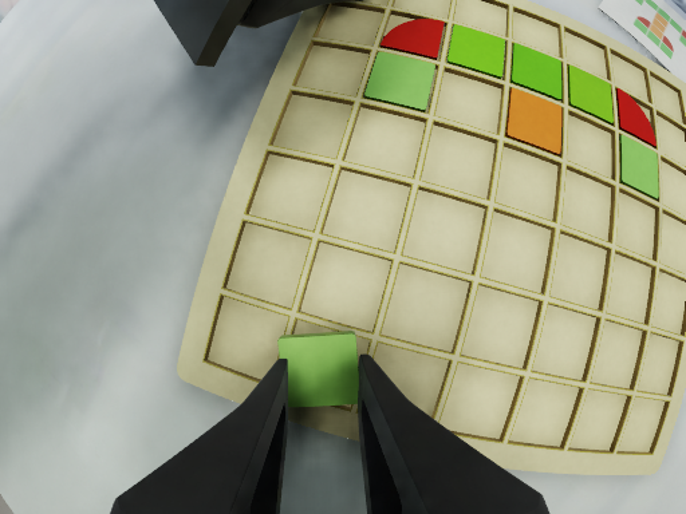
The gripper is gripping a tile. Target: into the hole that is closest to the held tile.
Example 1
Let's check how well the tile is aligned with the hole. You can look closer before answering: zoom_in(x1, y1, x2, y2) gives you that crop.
zoom_in(250, 280, 430, 460)
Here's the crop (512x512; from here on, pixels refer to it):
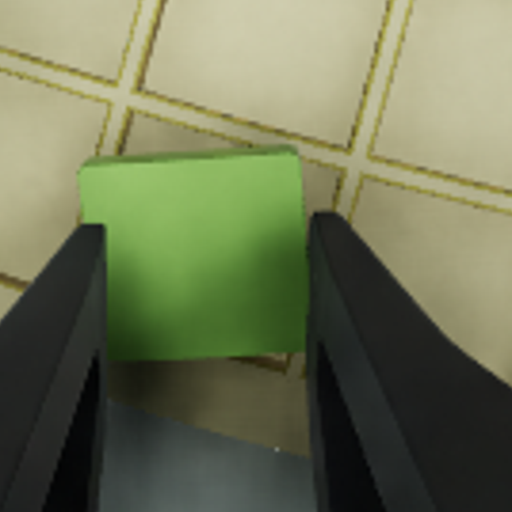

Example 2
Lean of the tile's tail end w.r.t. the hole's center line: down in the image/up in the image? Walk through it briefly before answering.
Leading end at (199, 250)
10 mm back along its center line: (193, 284)
If it were straight, that would be at (188, 267)
The difference has a component of 18.2 px down in the image
At about 8.95 px/mm, that's 18.2 / 8.95 = 2.0 mm
Its tail end leans asin(2.0 / 10) = 12° that way, so its leading end points up in the image
Final answer: Down

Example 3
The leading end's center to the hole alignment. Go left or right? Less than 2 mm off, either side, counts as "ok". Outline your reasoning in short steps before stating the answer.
Leading end at (199, 250), hole at (206, 242)
Gap along the axis ≈ 4.5 mm
Pushed straight in, it lands at (204, 244)
Its miss has a component of 1.8 px left
Scale that way ≈ 8.24 px/mm
Offset = 1.8 / 8.24 = 0.2 mm
Final answer: ok

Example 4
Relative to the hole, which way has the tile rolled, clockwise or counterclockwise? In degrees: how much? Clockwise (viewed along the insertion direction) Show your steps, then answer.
Across its leading end, its midline runs from (94, 255) to (307, 243)
Matched to the hole, that would run from (96, 222) to (303, 277)
So it's rolled about 20° counterclockwise
Final answer: Counterclockwise, 20 degrees

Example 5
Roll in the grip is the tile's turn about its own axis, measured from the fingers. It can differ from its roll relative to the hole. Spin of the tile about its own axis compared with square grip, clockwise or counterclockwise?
Counterclockwise
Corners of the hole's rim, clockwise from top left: (129, 110), (342, 171), (283, 369), (75, 306)
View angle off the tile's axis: 22 degrees
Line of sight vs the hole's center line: 12 degrees
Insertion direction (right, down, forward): [0.06, 0.13, 0.99]
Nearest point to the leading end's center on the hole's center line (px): (201, 248)
